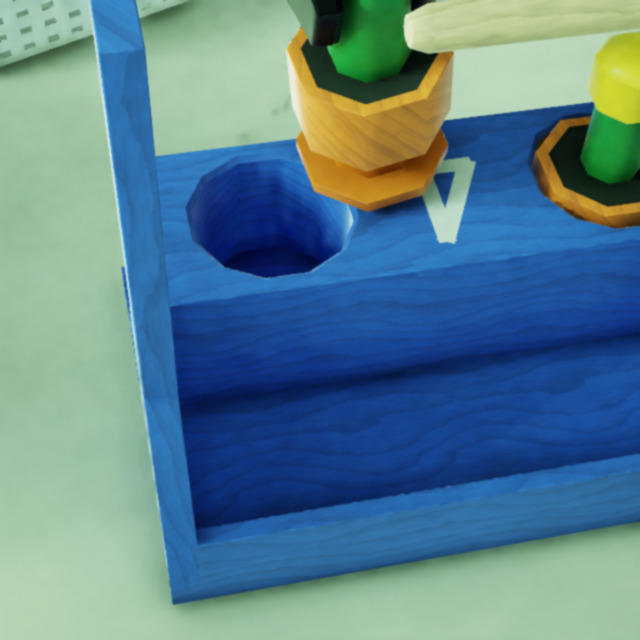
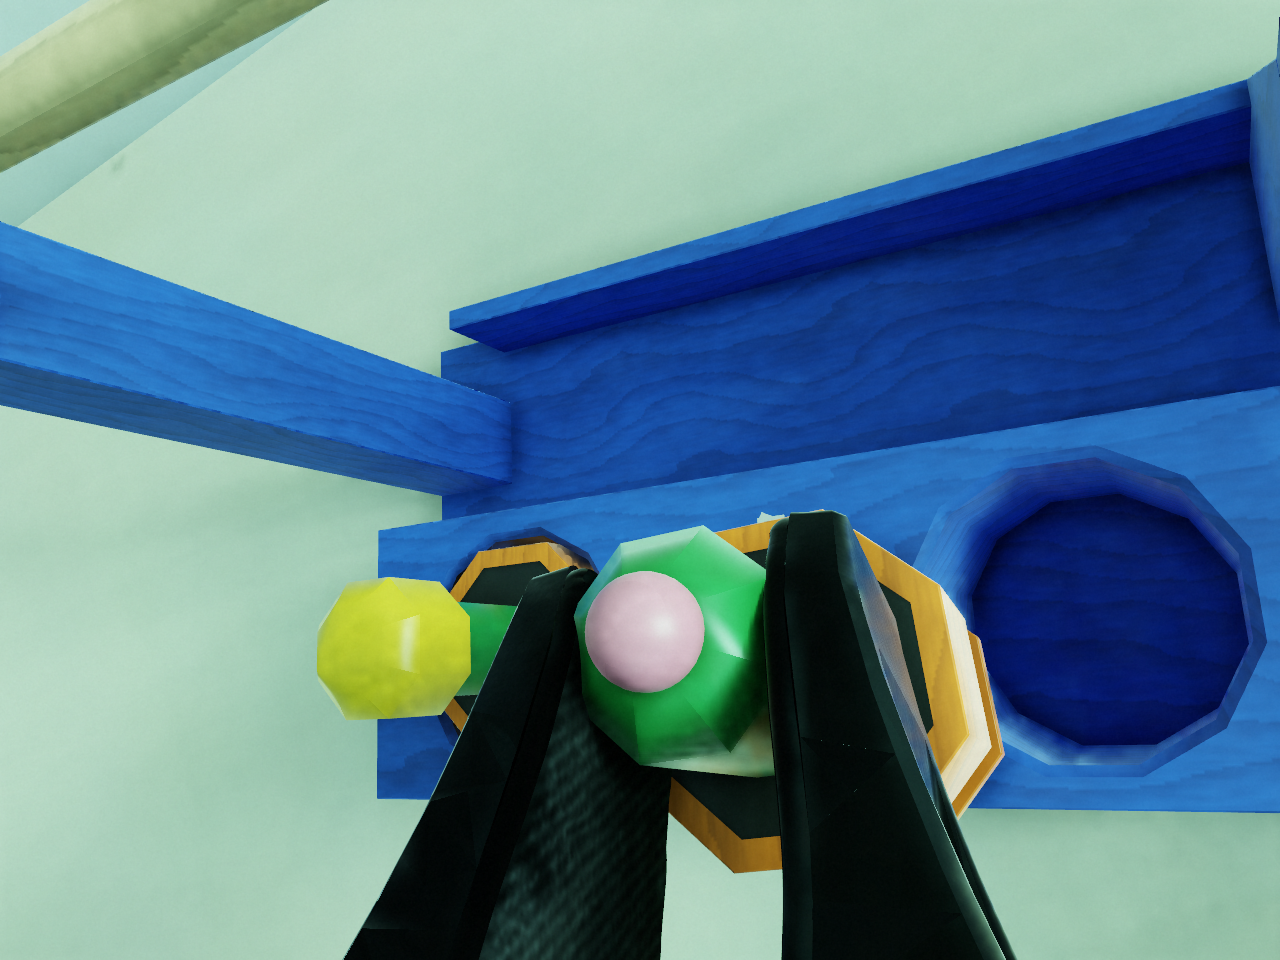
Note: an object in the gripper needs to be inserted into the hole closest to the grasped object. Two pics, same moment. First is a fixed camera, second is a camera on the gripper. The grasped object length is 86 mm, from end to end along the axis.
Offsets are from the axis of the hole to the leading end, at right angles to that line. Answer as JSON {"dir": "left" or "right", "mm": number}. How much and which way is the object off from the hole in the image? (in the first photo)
{"dir": "right", "mm": 27.2}
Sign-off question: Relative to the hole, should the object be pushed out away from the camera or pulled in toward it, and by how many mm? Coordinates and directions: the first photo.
In toward the camera, 21.2 mm
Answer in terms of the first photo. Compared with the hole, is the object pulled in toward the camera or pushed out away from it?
Pushed out
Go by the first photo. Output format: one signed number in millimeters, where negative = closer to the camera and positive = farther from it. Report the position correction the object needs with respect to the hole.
-21.2
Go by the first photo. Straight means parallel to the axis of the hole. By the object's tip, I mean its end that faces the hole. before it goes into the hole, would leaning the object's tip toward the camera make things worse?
no
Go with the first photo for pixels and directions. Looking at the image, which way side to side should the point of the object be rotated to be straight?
Left
